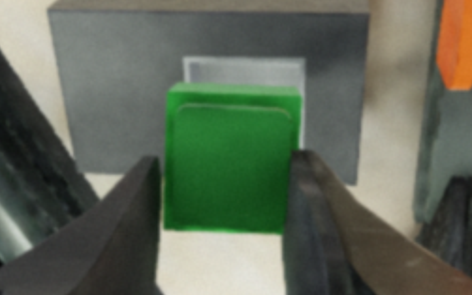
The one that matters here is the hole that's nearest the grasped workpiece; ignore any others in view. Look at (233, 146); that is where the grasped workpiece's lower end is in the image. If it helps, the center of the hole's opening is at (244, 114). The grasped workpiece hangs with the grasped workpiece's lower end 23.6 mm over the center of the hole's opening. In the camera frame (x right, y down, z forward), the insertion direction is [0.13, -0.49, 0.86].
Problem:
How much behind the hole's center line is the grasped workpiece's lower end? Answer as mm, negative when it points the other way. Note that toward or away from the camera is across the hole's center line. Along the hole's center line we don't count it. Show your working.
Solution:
Leading end at (233, 146), hole at (244, 114)
Gap along the axis ≈ 23.6 mm
Pushed straight in, it lands at (244, 102)
Its miss has a component of 11.7 px toward the viewer
Scale that way ≈ 3.06 px/mm
Offset = 11.7 / 3.06 = 3.8 mm
Final answer: -3.8
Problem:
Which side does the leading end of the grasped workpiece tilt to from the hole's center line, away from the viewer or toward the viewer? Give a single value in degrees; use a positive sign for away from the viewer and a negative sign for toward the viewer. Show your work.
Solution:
Leading end at (233, 146)
20 mm back along its center line: (232, 165)
If it were straight, that would be at (222, 193)
The difference has a component of 26.5 px toward the viewer
At about 3.67 px/mm, that's 26.5 / 3.67 = 7.2 mm
Its tail end leans asin(7.2 / 20) = 21° that way, so its leading end points away from the viewer
Final answer: 21
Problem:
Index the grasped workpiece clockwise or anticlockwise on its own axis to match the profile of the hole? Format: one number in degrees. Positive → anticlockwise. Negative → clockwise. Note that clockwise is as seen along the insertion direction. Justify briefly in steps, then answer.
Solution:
Across its leading end, its midline runs from (175, 143) to (292, 149)
Matched to the hole, that would run from (175, 146) to (292, 146)
So it's rolled about 3° clockwise
Final answer: 3
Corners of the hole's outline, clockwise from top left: (188, 60), (299, 63), (297, 164), (195, 160)
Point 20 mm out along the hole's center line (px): (236, 152)
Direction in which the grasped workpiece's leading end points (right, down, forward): [0.01, -0.16, 0.99]
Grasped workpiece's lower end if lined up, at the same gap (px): (234, 159)
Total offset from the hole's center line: 3.9 mm
